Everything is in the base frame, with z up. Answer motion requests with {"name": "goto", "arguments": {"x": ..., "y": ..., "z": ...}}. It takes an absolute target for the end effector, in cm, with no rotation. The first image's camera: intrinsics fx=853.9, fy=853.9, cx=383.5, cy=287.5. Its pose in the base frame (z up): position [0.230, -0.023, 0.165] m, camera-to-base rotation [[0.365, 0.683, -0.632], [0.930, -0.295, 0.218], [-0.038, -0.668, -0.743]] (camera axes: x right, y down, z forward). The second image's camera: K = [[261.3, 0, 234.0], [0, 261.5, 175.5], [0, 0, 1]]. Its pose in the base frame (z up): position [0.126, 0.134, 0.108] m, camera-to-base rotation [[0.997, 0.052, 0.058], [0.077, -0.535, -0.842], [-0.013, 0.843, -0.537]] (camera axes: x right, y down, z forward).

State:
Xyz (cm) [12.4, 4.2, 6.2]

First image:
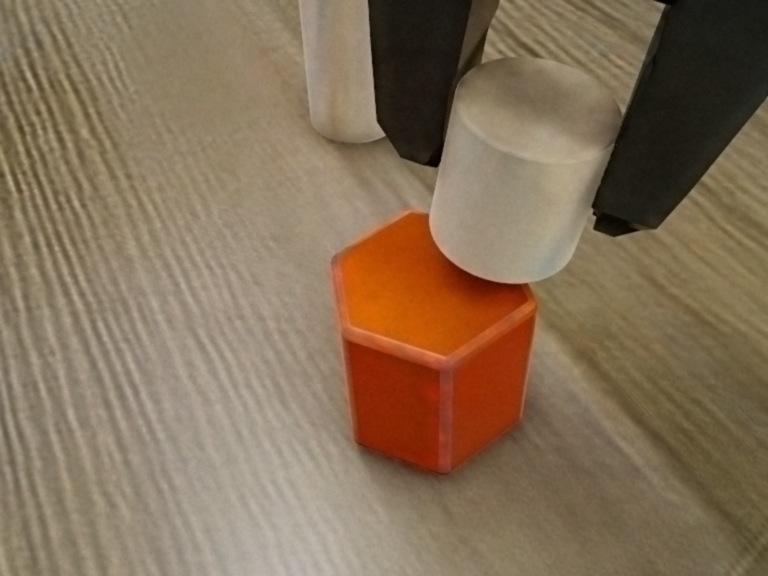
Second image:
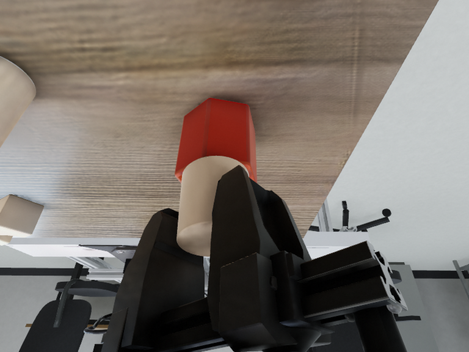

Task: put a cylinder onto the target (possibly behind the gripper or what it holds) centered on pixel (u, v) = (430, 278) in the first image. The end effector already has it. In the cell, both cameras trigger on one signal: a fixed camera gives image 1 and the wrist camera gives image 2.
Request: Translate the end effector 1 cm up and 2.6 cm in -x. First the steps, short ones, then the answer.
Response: Now at [12.4, 4.2, 6.2]
Move by [-2.6, 0.0, 1.0]
x: 12.4 - 2.6 = 9.8
y: 4.2 + 0.0 = 4.2
z: 6.2 + 1.0 = 7.2
Final answer: {"name": "goto", "arguments": {"x": 9.8, "y": 4.2, "z": 7.2}}
